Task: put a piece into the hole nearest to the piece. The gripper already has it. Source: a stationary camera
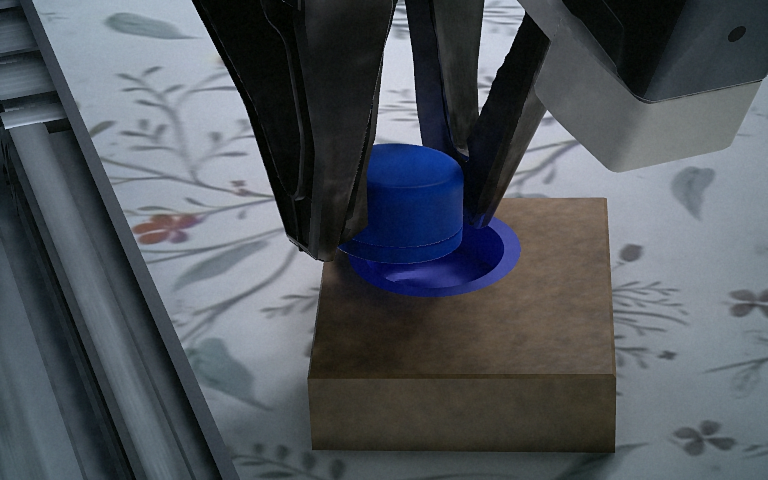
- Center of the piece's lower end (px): (395, 236)
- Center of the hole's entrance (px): (434, 249)
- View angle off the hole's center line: 58°
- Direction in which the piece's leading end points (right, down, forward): [-0.03, 0.91, 0.41]
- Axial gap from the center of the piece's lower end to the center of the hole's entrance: 5.1 mm
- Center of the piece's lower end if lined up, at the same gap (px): (433, 230)
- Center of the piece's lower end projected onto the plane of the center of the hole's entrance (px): (396, 255)
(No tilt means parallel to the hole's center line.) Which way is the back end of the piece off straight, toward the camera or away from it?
Away from the camera, by 7°.
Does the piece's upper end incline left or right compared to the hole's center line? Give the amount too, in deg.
Right, 4°
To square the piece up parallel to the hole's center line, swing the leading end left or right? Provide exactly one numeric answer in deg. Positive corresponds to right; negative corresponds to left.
+4
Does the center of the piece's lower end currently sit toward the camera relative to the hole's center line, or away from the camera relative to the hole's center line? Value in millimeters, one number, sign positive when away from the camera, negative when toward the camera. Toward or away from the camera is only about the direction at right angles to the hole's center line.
-1.6
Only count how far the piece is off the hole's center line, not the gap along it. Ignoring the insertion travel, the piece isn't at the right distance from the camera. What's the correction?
Move it farther from the camera.
